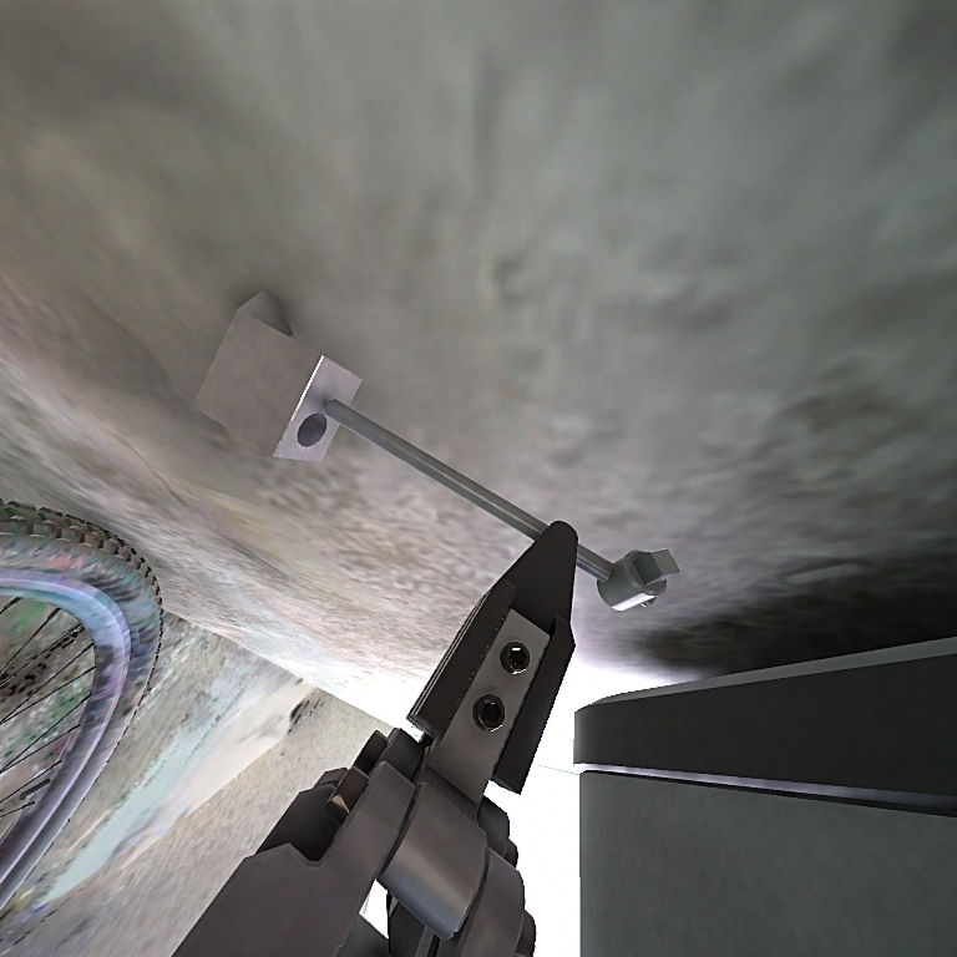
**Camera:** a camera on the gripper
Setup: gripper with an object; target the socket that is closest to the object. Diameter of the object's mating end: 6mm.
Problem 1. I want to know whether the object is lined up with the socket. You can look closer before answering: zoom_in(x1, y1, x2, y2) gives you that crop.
zoom_in(250, 330, 400, 480)
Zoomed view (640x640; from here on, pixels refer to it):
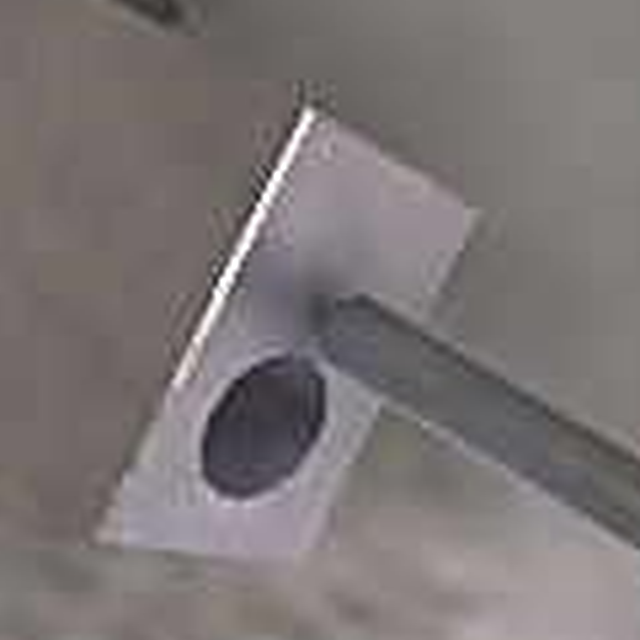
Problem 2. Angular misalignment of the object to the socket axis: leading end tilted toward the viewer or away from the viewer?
toward
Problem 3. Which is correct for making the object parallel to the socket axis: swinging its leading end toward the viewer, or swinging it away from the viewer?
away
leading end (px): (335, 323)
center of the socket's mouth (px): (266, 427)
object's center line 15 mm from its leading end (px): (500, 422)
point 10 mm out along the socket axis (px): (372, 490)
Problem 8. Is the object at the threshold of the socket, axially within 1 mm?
yes
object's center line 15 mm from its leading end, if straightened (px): (496, 415)
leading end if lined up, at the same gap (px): (270, 430)
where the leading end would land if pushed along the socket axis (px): (331, 321)
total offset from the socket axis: 9.2 mm
